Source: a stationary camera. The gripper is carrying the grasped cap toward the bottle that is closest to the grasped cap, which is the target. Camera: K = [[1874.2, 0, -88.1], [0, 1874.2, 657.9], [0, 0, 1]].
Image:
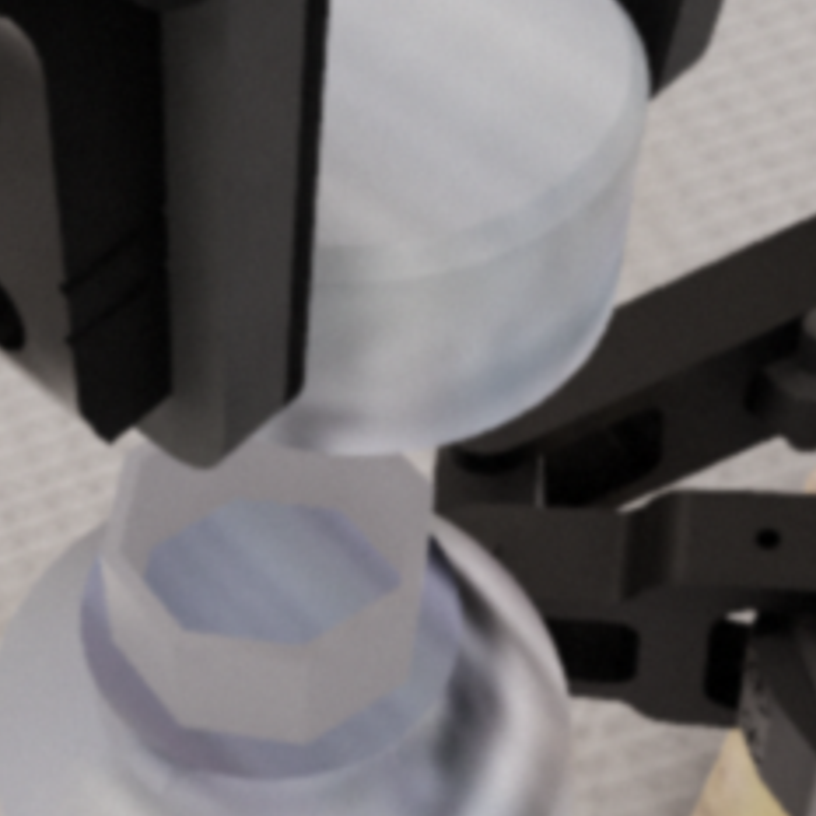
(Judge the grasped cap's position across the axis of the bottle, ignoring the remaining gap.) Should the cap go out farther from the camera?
No

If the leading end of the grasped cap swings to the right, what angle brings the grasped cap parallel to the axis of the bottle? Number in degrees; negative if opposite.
-2

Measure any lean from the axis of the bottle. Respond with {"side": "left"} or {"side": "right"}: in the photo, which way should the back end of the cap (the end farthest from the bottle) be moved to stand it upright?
{"side": "right"}

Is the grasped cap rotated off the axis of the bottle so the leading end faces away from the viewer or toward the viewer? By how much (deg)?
3° toward

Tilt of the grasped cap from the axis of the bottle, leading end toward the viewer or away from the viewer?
toward

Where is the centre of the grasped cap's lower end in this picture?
(366, 269)

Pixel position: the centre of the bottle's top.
(267, 520)

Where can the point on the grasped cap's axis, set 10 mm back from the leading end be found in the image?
(367, 153)

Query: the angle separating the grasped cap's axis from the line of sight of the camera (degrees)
45

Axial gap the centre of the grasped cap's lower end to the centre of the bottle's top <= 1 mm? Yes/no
no

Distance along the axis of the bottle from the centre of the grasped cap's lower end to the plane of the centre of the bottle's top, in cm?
2.6 cm

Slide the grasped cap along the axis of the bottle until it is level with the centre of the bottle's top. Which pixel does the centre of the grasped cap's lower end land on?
(351, 495)

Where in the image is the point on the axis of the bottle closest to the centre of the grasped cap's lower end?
(267, 299)
